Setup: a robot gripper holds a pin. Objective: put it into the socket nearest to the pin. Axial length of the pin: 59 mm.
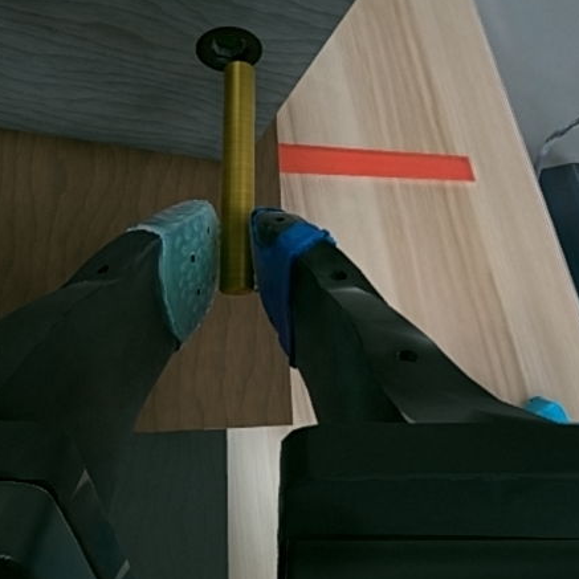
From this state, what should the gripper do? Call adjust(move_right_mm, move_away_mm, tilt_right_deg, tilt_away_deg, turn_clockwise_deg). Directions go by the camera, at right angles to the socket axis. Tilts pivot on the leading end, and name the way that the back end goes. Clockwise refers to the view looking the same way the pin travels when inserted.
adjust(-2.7, 0.8, 0, -3, 0)
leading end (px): (239, 69)
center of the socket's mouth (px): (229, 50)
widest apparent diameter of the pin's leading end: 30 px
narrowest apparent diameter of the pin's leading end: 18 px
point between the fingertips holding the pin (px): (238, 209)
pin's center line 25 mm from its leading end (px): (238, 155)
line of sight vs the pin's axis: 55°
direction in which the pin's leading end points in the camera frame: [-0.01, -0.95, 0.31]
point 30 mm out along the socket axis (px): (228, 147)
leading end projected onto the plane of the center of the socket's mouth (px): (239, 48)
